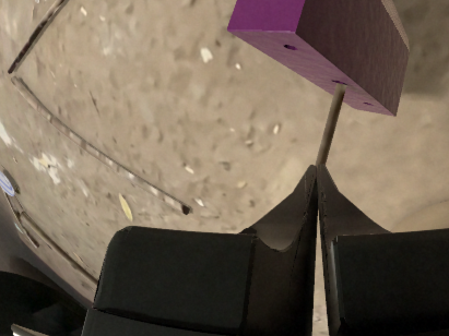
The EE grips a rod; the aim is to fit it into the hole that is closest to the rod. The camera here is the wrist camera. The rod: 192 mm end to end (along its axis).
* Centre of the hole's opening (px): (338, 82)
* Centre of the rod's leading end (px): (342, 84)
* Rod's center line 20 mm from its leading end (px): (330, 126)
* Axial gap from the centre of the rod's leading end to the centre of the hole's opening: 1.0 mm
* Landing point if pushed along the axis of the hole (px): (342, 82)
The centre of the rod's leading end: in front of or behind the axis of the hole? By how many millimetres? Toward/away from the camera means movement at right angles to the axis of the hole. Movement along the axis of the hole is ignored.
Can't tell exactly from this view: somewhere between 4.0 mm in front and 7.0 mm behind. A closer look or another angle would help.
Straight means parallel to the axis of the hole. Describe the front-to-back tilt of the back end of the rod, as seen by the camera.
Leaning away from the camera
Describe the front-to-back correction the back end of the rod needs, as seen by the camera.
Leaning toward the camera
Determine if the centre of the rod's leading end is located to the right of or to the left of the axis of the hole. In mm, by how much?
2.0 mm right
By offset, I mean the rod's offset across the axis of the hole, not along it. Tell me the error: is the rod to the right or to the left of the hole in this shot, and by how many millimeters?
To the right, 2.0 millimeters
